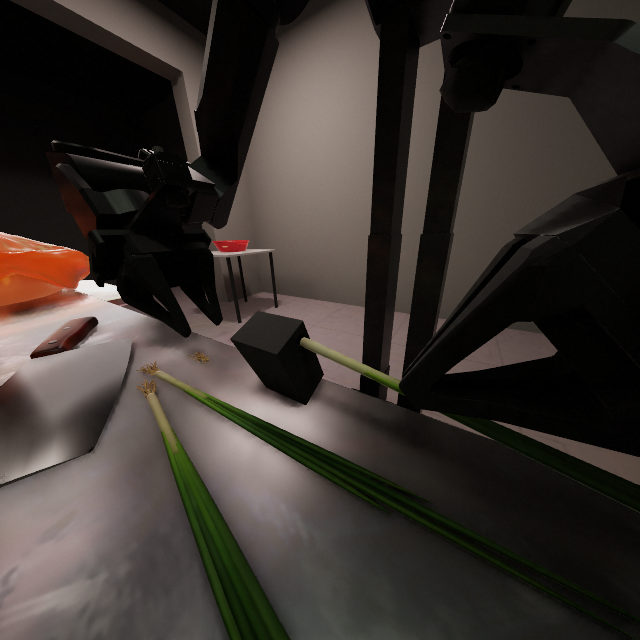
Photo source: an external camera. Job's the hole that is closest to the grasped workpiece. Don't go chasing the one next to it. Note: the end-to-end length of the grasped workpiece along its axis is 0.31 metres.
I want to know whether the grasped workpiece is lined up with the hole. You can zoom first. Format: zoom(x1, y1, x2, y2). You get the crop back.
zoom(250, 300, 350, 400)
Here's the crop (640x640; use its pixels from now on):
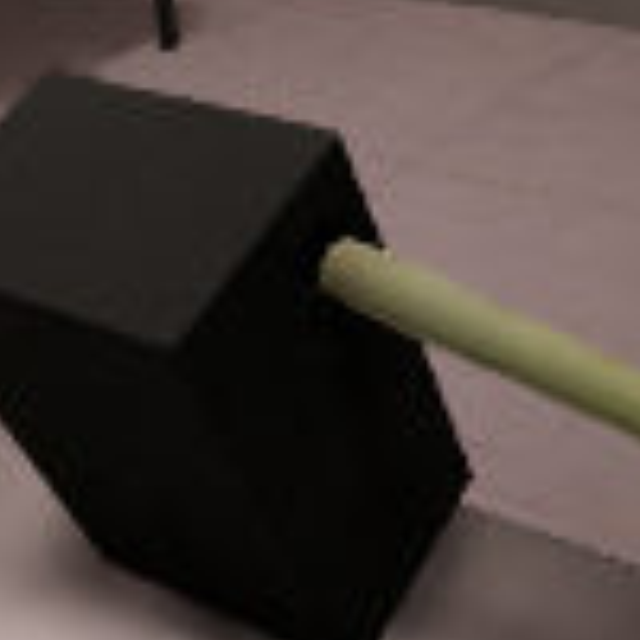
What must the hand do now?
Swing the grasped workpiece's back end 9 degrees toward the top of the picture and 6 degrees to the near side, pivoting on its leading end. Then slide it straight in.
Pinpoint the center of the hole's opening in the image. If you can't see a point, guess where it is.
[323, 259]
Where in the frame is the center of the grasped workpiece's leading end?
[325, 258]
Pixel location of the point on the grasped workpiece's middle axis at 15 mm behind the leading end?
[448, 316]
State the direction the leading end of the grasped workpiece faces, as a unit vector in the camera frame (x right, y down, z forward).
[-0.84, -0.34, 0.42]
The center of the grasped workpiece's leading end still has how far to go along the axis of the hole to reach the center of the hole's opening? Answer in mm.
0.2 mm
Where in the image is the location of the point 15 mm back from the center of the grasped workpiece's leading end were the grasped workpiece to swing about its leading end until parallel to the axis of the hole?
[449, 292]
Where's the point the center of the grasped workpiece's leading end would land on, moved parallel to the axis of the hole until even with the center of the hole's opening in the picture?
[324, 258]
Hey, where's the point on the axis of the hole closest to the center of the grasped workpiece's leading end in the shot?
[325, 259]
